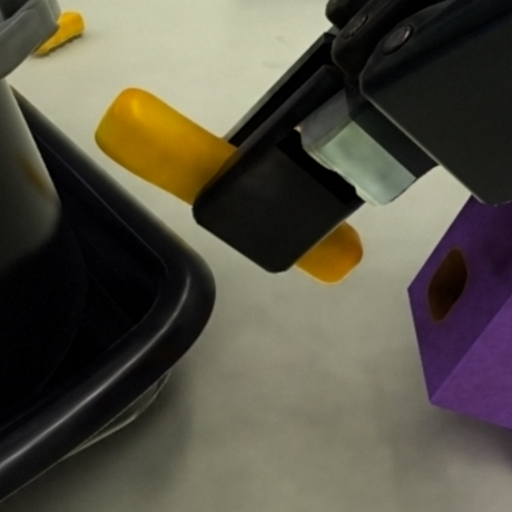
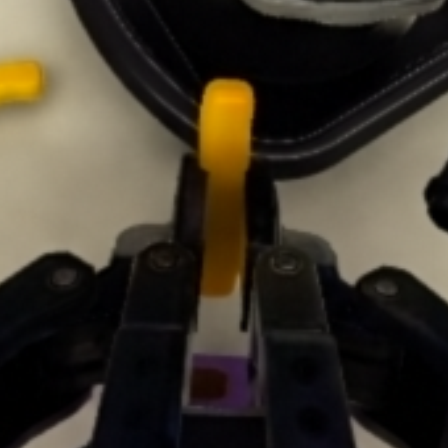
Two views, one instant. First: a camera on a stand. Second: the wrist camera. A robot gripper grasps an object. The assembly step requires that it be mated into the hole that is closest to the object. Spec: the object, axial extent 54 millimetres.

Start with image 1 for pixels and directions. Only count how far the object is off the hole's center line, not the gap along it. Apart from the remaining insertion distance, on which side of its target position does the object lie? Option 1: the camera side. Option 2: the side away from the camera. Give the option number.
2
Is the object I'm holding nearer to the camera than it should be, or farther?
It's farther than it should be.
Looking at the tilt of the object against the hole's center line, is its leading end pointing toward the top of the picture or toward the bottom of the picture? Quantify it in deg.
down, 10°
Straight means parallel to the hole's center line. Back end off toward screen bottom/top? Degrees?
Toward screen top, 10°
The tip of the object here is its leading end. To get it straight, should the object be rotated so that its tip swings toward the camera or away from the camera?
Toward the camera
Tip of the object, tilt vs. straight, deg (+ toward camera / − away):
-7°
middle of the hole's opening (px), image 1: (446, 284)
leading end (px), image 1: (351, 262)
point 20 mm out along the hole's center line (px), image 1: (365, 252)
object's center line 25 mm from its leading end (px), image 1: (250, 199)
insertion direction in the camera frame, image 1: [0.85, 0.36, 0.38]
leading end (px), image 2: (213, 288)
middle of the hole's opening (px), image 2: (197, 382)
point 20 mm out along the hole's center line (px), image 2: (204, 298)
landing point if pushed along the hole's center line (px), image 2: (206, 373)
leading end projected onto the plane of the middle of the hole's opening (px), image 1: (434, 293)
